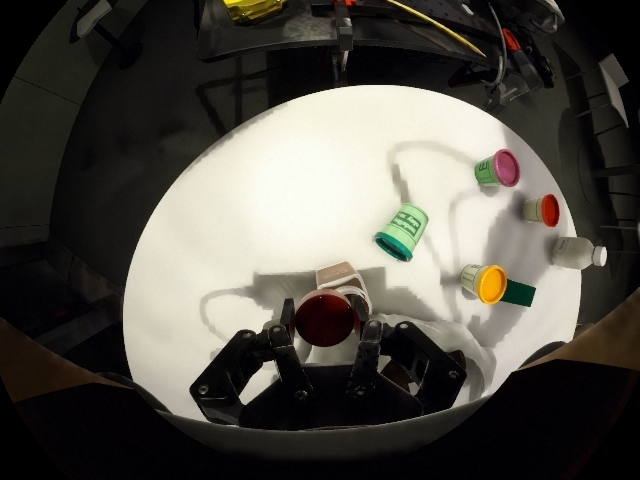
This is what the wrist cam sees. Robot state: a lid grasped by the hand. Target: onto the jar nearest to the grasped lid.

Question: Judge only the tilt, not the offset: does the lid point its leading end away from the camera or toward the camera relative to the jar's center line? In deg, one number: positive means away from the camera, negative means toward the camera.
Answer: -1

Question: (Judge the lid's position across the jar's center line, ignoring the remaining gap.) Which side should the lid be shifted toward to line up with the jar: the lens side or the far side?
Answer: the far side
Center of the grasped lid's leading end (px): x=324, y=314
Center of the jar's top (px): x=349, y=312
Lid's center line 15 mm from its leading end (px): x=325, y=322
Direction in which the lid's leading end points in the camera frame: [-0.02, -0.10, 1.00]
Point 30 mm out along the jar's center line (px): x=355, y=328
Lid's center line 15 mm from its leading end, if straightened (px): x=325, y=322
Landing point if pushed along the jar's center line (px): x=324, y=312
